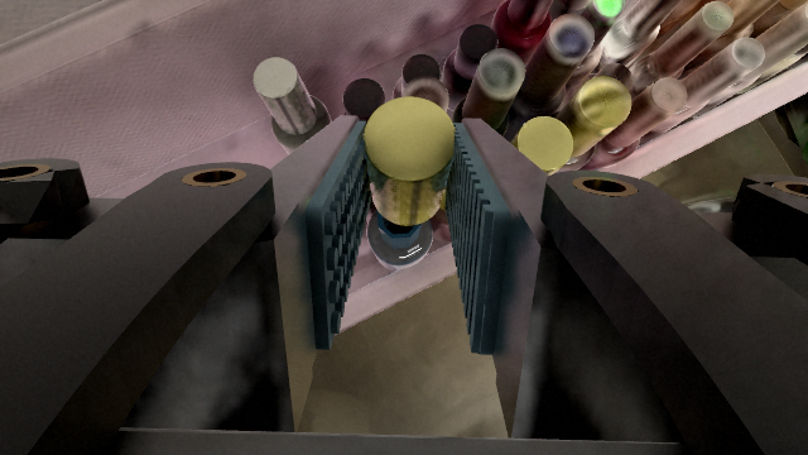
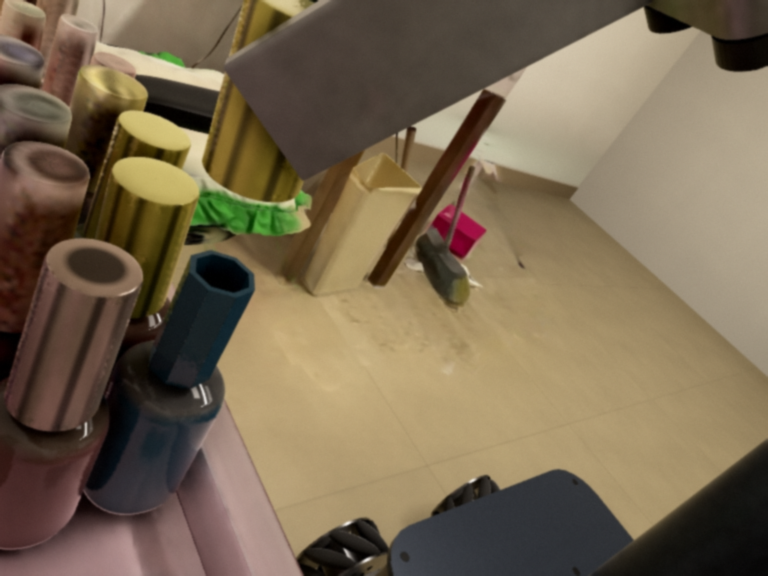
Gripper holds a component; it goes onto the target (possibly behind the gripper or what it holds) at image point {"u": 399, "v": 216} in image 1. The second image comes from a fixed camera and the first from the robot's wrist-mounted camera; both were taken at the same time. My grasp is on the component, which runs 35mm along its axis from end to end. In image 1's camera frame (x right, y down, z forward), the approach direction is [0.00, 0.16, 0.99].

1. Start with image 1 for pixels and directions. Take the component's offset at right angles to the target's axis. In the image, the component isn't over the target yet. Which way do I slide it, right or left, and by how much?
Left, 2.5 mm
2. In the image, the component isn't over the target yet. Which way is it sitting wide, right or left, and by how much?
Right, 2.5 mm
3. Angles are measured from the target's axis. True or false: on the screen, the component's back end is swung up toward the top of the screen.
True
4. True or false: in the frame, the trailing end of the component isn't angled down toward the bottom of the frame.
True
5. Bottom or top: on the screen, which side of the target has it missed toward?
top
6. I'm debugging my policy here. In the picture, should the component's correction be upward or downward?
Downward
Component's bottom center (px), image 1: [407, 191]
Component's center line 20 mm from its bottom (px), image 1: [408, 164]
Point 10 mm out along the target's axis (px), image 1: [399, 210]
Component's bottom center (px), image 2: [252, 175]
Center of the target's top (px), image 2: [223, 273]
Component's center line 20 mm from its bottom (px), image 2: [279, 86]
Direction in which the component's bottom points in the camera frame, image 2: [-0.39, 0.77, 0.51]
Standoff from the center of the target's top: 24.4 mm
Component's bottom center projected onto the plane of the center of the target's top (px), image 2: [212, 262]
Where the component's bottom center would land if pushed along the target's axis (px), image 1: [406, 208]
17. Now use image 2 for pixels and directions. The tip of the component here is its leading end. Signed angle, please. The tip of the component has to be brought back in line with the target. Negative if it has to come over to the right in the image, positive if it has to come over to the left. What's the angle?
6.1°
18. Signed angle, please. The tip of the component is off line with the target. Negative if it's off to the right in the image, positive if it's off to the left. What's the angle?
-6.1°
